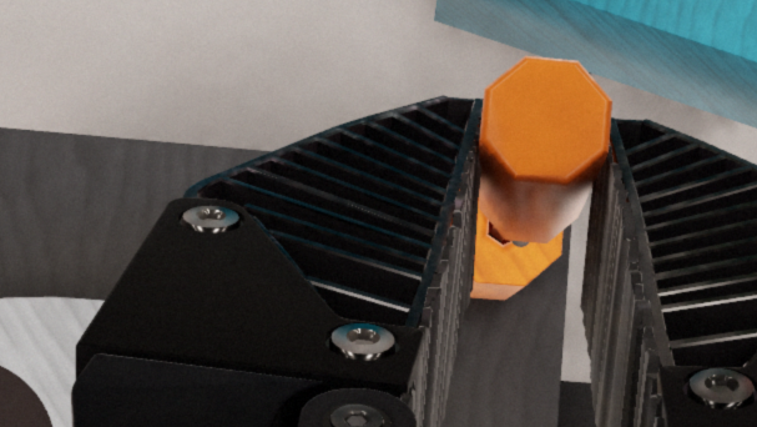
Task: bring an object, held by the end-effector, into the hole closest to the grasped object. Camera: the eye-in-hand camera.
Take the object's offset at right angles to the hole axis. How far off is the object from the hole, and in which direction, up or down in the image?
4.1 mm down
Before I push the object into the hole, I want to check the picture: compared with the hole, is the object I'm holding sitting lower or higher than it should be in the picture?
lower
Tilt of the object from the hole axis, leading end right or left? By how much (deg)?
right, 4 deg
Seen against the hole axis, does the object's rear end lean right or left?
left
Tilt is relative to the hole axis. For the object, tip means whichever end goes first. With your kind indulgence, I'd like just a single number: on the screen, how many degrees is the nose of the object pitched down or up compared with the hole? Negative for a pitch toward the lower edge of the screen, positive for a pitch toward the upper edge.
-2°
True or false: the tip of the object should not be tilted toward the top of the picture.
False
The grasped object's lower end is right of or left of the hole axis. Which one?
right
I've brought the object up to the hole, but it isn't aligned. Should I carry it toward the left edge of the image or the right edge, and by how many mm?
The left edge, 1.2 mm
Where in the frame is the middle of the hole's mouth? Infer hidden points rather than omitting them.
[505, 225]
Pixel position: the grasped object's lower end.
[520, 238]
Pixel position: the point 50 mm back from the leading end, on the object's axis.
[530, 191]
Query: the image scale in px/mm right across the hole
5.3
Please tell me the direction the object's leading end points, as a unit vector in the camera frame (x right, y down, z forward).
[-0.07, 0.21, 0.97]
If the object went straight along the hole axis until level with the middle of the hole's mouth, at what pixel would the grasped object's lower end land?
[511, 247]
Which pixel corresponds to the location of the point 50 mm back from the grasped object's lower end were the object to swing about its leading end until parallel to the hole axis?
[555, 202]
